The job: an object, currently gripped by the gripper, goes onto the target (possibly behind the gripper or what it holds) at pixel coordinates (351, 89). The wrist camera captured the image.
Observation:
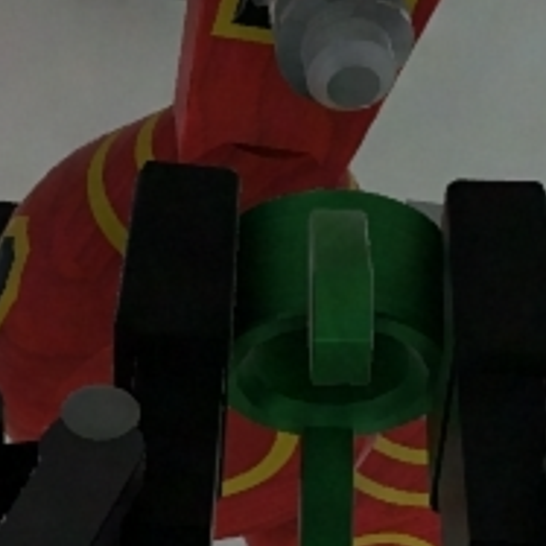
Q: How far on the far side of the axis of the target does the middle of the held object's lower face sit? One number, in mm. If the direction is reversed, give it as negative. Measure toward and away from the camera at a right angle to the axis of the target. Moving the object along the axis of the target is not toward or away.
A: 6.8
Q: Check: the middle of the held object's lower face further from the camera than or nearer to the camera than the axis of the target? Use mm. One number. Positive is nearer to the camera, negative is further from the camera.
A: -6.8
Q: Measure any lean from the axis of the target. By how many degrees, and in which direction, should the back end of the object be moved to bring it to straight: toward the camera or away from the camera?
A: 10°, toward the camera
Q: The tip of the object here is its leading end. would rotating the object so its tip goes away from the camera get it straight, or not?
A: yes
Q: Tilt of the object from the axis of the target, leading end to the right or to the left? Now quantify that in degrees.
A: 6 degrees right
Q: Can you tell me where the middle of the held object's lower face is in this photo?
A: (331, 254)
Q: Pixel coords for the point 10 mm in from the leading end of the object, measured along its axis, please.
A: (332, 366)
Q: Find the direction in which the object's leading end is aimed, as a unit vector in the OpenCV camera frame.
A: [0.02, -0.82, 0.57]
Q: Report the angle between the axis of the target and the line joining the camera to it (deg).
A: 41
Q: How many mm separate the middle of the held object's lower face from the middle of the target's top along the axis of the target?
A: 10.7 mm
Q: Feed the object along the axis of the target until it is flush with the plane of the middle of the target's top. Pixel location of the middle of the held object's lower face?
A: (320, 159)
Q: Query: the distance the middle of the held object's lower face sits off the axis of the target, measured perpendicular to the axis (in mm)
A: 7.5
